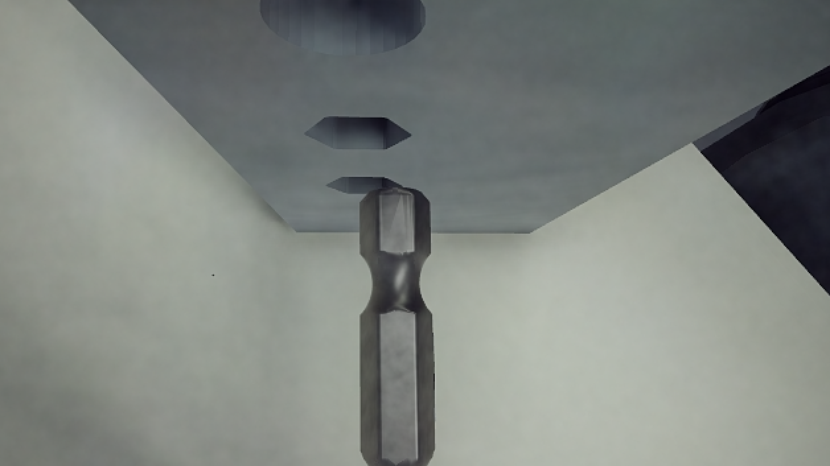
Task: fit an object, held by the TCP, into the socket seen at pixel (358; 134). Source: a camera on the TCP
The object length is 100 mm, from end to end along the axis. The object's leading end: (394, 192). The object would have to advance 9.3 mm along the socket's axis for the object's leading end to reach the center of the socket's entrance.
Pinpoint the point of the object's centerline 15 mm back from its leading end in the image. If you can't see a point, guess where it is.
(396, 343)
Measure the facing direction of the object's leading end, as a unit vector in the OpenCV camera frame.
[-0.02, -0.99, 0.15]
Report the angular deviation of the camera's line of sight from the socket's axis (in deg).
71
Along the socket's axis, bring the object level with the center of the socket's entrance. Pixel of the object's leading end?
(394, 104)
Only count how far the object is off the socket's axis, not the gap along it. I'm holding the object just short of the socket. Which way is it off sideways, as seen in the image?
Right.
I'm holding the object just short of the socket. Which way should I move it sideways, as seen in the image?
Left.
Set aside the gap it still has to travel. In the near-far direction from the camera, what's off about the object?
It's too near the camera.
